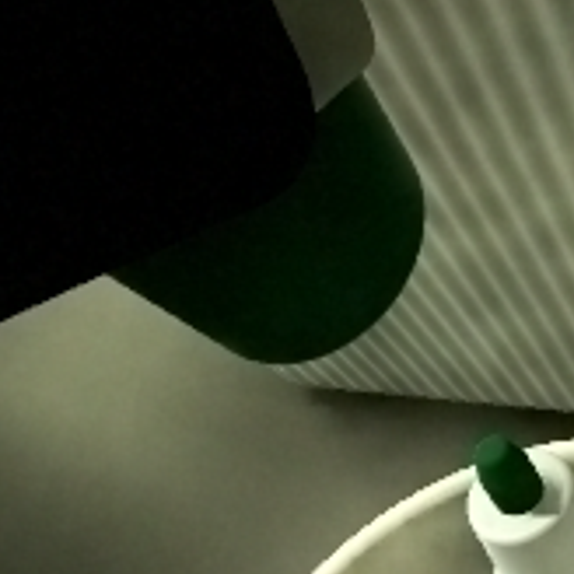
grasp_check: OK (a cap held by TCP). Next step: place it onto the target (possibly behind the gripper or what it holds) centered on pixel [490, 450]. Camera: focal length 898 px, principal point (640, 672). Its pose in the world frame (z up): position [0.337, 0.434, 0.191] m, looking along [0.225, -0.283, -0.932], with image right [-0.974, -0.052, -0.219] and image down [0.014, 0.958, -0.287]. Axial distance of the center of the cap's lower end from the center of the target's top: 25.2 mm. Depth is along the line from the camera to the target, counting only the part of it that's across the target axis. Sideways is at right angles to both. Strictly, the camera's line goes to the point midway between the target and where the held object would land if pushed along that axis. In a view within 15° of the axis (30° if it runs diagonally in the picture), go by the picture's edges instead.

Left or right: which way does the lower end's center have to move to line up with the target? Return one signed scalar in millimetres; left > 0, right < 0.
-1.7

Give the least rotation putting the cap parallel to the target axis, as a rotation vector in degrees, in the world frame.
[7, -1, 0]

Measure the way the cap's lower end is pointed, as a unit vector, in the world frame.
[-0.02, -0.13, -0.99]

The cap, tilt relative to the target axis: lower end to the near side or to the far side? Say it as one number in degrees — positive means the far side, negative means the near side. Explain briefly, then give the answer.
If it were straight, the cap would be seen about 52° from end-on
It's seen about 48° from end-on
Its top leans 52 - 48 = 4° to the near side, so its lower end points to the far side
Final answer: +4

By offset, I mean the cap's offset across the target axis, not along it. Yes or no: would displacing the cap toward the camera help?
Yes

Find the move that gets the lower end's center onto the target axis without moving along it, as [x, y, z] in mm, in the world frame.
[-2.4, 0.3, 0.0]
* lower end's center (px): (309, 244)
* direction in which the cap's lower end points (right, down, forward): [0.25, 0.16, 0.96]
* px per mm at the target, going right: 11.2
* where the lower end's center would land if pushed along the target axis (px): (466, 448)
